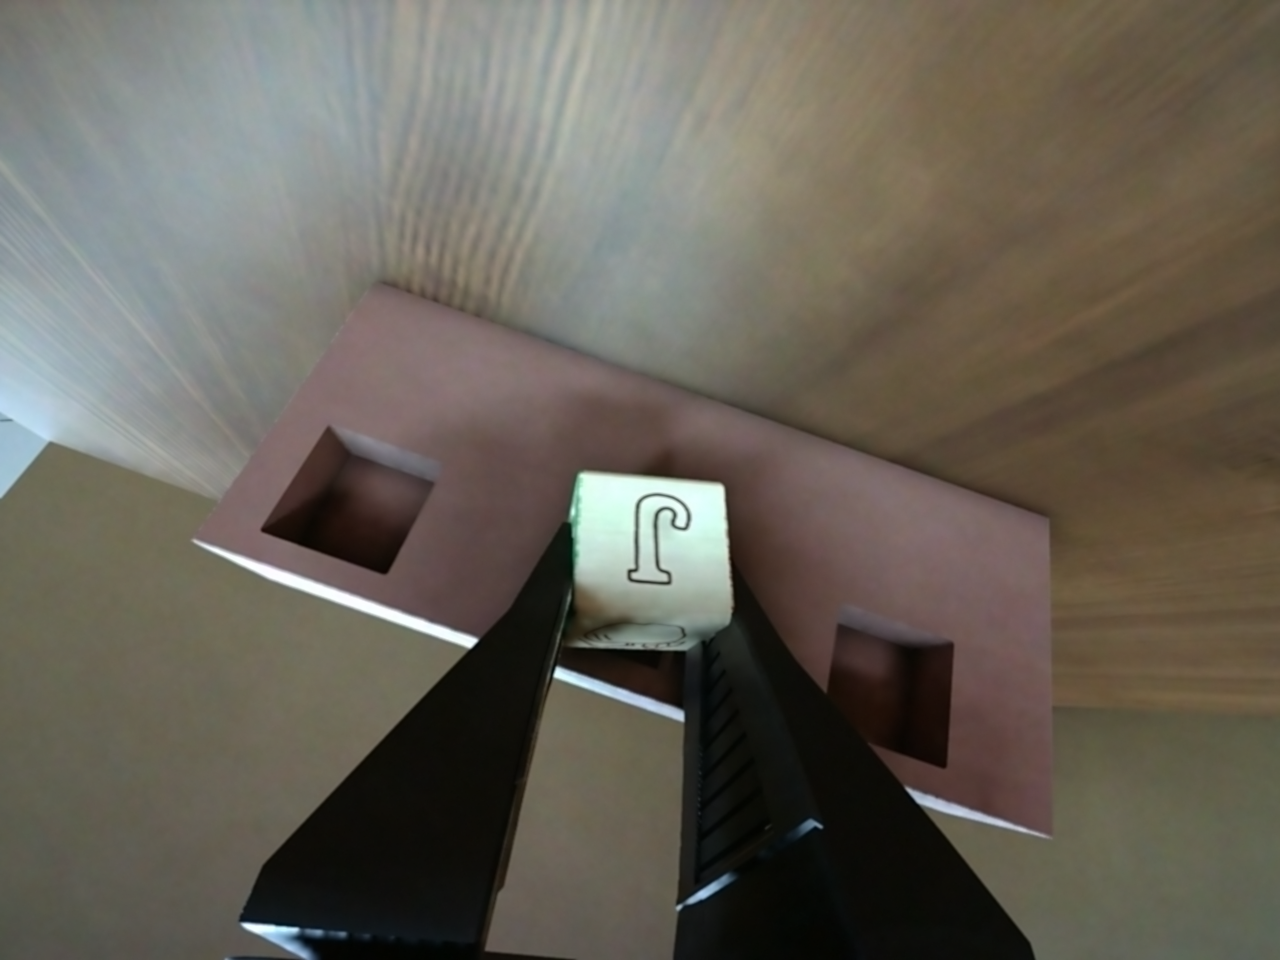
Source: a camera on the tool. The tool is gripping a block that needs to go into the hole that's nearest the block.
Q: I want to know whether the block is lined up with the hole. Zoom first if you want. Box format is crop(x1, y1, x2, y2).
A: crop(470, 440, 730, 700)
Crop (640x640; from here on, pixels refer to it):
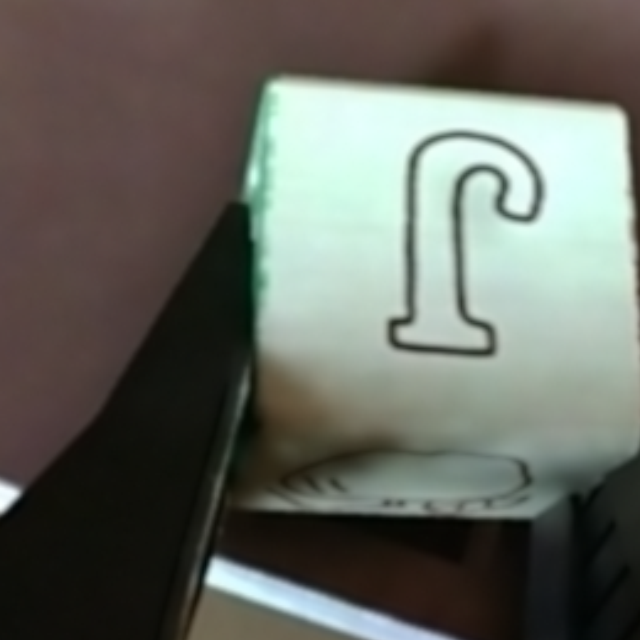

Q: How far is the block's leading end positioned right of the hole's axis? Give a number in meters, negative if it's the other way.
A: 0.0001

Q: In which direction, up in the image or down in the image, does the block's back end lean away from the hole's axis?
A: Up

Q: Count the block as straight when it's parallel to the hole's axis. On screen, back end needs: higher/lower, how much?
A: Lower, 4°

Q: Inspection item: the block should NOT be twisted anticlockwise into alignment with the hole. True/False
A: True

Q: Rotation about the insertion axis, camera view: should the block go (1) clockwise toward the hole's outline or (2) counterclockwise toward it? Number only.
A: 1

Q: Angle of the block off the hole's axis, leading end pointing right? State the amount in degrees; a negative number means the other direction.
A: -3

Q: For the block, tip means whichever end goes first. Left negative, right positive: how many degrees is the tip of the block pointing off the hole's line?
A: -3°

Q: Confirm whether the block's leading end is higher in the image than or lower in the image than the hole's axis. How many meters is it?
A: Higher, 0.0001 m

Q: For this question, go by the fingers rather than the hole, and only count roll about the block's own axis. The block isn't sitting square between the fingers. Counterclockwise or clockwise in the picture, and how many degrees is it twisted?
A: Counterclockwise, 7°
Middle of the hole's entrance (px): (381, 367)
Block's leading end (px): (388, 358)
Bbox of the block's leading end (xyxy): [220, 204, 546, 521]
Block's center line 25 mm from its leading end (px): (443, 270)
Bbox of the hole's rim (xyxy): [175, 179, 568, 574]
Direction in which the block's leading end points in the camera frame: [-0.20, 0.45, 0.87]

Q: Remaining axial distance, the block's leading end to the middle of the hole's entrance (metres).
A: Hard to tell from nearly end-on: about 0.0000 to 0.0080 m. A side view would help.
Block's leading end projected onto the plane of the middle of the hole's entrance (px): (383, 366)
